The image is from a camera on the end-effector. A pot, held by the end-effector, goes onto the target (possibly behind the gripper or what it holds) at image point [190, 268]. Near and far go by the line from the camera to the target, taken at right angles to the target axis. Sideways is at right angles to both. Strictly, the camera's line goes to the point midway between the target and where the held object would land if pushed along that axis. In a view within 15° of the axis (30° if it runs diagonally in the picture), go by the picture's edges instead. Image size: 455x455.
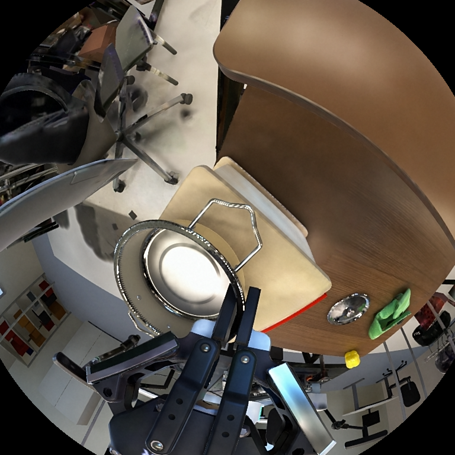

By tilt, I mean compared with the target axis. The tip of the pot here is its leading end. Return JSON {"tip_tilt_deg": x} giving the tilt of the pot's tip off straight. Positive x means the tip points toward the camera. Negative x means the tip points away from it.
{"tip_tilt_deg": -7.9}
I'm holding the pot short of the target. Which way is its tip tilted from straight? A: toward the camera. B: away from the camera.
B
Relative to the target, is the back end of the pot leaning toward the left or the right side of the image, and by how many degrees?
Toward the left side, 9.7 degrees
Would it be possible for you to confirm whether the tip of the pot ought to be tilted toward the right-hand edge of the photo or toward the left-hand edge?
It ought to be tilted toward the left-hand edge.
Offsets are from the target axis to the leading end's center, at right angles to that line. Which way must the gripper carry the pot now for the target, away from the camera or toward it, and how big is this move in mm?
Away from the camera, 5.3 mm.
